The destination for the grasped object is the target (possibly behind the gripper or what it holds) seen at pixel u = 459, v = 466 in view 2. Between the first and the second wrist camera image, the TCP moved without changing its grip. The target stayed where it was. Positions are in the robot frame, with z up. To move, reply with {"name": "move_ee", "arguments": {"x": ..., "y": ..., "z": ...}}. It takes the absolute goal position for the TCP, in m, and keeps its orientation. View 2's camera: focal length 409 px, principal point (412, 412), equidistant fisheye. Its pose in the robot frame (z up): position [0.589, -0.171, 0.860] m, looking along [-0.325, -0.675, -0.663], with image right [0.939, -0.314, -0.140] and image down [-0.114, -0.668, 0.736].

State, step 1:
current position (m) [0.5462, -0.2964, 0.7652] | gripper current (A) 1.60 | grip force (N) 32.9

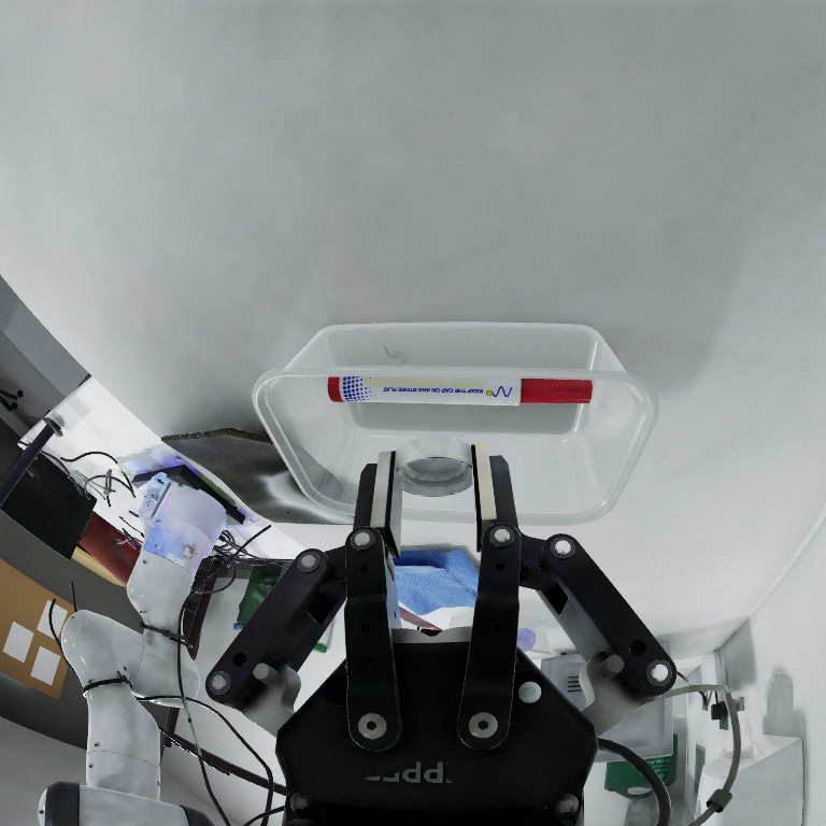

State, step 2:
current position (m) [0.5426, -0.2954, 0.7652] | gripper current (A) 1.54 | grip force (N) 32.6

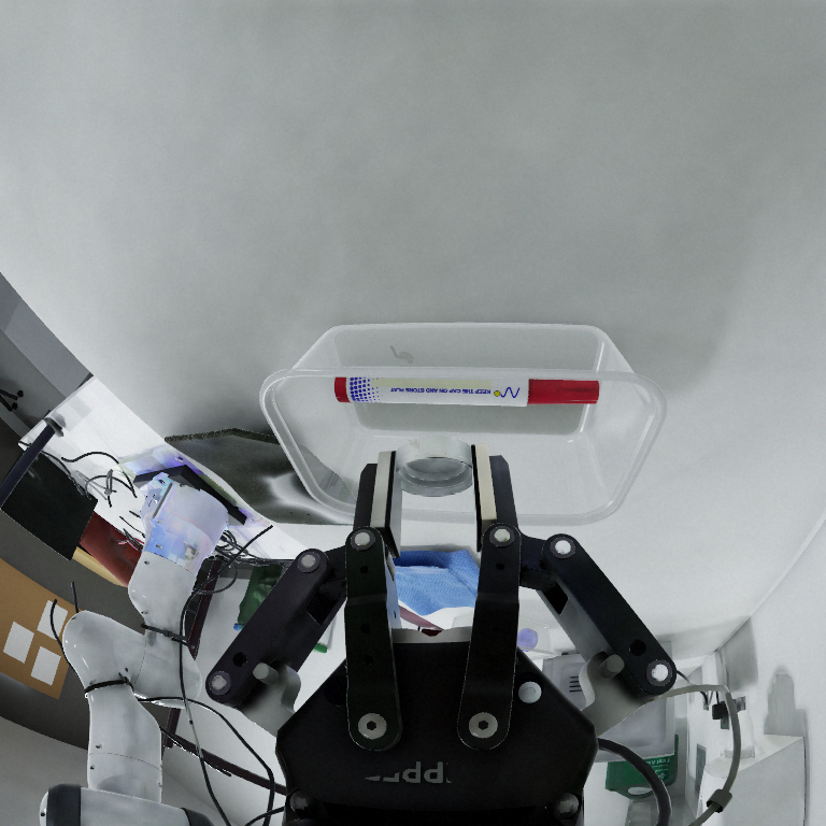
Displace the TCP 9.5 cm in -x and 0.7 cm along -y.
{"name": "move_ee", "arguments": {"x": 0.4476, "y": -0.3024, "z": 0.7652}}
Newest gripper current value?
1.54 A
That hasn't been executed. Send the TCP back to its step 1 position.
{"name": "move_ee", "arguments": {"x": 0.5462, "y": -0.2964, "z": 0.7652}}
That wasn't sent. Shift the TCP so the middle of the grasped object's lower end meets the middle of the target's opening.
{"name": "move_ee", "arguments": {"x": 0.5460, "y": -0.3198, "z": 0.7532}}
